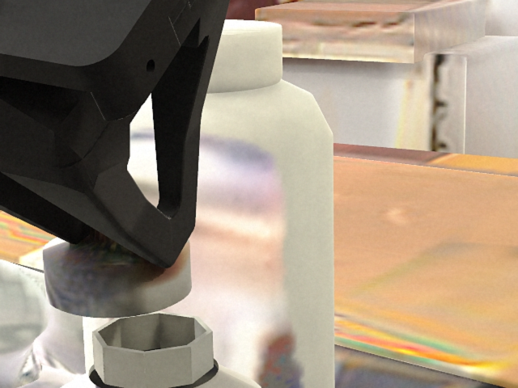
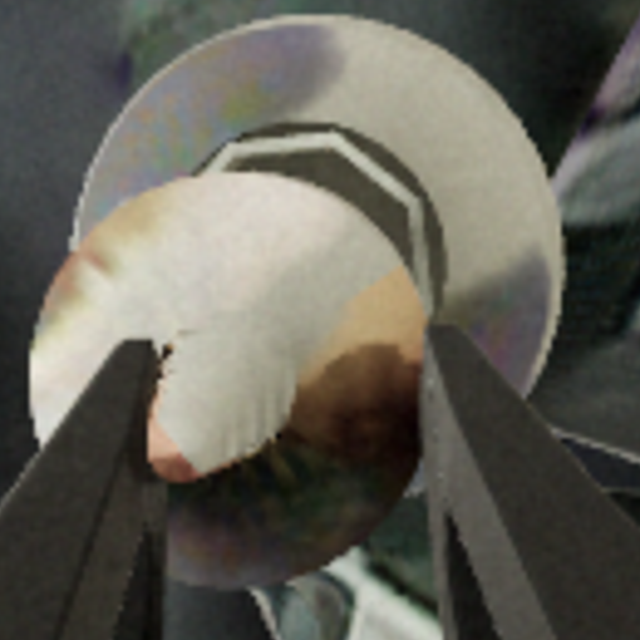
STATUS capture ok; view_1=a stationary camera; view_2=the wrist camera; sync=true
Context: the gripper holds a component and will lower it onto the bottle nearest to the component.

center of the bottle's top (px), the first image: (152, 331)
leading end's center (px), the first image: (119, 293)
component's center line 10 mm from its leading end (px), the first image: (117, 256)
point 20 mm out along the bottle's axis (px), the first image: (149, 258)
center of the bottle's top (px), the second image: (294, 269)
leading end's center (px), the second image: (246, 356)
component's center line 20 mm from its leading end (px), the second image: (220, 392)
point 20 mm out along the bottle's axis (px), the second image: (277, 281)
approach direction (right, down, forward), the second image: [0.08, 0.12, 0.99]
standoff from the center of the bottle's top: 12 mm
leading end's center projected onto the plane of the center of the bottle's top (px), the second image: (259, 342)
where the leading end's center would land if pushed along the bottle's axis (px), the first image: (121, 338)
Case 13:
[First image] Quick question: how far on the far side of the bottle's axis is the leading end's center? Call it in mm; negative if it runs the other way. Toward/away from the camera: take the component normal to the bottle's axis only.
-4
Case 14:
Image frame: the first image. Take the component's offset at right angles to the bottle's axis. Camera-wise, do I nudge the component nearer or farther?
farther
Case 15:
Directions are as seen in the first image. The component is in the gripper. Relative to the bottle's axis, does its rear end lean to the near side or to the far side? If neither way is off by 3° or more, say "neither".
neither
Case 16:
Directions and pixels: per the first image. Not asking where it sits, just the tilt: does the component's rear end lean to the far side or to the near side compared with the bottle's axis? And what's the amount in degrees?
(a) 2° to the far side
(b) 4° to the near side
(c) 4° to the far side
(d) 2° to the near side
d
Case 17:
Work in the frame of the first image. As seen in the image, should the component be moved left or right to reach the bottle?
Right
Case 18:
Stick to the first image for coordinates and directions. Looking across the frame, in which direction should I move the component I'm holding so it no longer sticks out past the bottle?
To the right.
